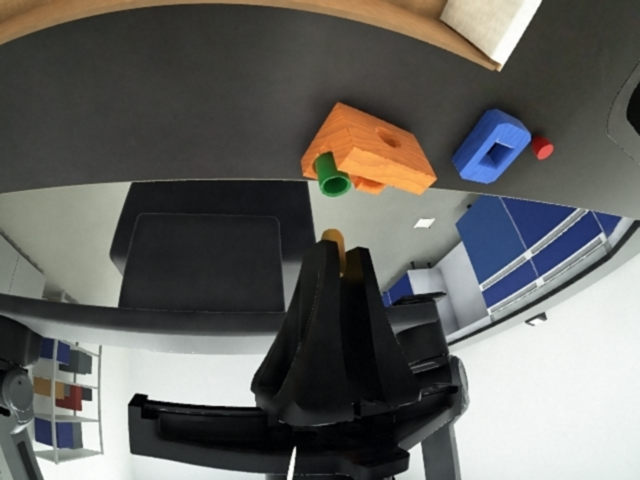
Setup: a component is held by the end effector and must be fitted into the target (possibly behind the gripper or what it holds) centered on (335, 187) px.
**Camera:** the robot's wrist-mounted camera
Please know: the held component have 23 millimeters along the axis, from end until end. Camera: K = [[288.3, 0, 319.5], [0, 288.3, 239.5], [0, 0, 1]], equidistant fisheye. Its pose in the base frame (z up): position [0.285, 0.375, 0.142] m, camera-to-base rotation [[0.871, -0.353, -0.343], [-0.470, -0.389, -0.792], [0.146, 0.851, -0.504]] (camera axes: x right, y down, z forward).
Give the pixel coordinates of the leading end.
x=331, y=232

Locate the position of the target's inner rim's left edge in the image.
x=322, y=189

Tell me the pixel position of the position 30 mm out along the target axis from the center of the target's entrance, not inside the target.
x=346, y=231

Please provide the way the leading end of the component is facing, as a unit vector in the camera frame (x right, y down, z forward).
[-0.05, -0.88, 0.48]

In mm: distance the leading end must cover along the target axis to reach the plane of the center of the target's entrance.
30.2 mm

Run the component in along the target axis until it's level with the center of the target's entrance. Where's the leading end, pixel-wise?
x=322, y=187

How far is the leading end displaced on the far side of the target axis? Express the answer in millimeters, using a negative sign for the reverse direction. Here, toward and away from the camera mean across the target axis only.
-2.4

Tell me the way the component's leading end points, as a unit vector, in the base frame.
[0.10, -0.01, -0.99]

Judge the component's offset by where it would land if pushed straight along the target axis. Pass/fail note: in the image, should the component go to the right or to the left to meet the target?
To the right

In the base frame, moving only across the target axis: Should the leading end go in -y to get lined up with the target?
yes

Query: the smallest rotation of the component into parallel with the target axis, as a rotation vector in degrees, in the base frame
[1, 6, 0]
